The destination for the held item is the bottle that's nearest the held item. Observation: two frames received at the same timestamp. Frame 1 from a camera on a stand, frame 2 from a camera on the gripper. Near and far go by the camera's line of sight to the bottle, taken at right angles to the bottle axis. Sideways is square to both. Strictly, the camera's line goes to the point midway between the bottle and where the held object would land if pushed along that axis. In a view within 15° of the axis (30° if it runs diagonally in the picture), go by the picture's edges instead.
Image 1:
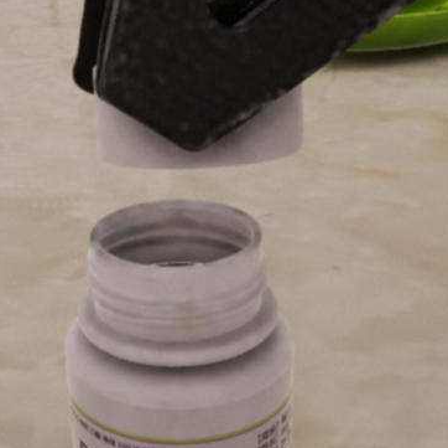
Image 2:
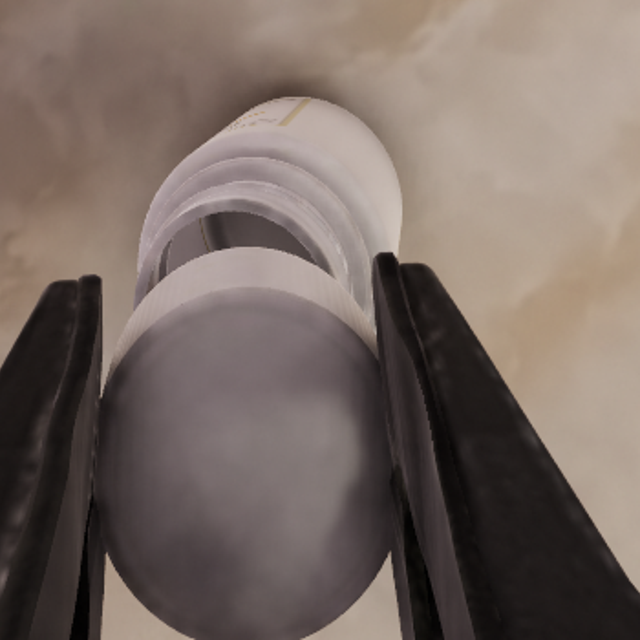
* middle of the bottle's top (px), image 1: [175, 231]
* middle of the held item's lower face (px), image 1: [199, 151]
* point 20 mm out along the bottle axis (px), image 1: [171, 93]
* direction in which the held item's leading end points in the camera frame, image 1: [0.07, 0.96, 0.27]
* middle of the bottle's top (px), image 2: [235, 315]
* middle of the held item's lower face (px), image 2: [248, 400]
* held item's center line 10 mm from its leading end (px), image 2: [248, 449]
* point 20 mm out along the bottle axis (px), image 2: [192, 391]
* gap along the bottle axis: 10.3 mm
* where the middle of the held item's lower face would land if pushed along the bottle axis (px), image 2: [265, 359]
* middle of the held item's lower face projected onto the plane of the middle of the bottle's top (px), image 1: [200, 219]
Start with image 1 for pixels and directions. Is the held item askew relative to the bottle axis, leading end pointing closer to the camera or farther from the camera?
closer
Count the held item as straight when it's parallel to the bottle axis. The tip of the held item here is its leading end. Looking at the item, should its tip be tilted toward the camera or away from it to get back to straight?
away
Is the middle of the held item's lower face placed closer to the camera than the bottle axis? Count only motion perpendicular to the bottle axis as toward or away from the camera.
no
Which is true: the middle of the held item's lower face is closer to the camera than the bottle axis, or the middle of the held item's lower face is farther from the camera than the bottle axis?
farther
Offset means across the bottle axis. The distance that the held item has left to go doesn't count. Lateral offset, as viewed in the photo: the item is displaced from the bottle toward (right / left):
Right
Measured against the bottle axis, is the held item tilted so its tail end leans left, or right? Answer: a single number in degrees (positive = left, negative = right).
1.3
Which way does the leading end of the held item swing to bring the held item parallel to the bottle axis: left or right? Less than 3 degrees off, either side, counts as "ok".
ok
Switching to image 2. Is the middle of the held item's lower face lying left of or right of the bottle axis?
right
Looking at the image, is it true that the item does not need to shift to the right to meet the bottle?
Yes
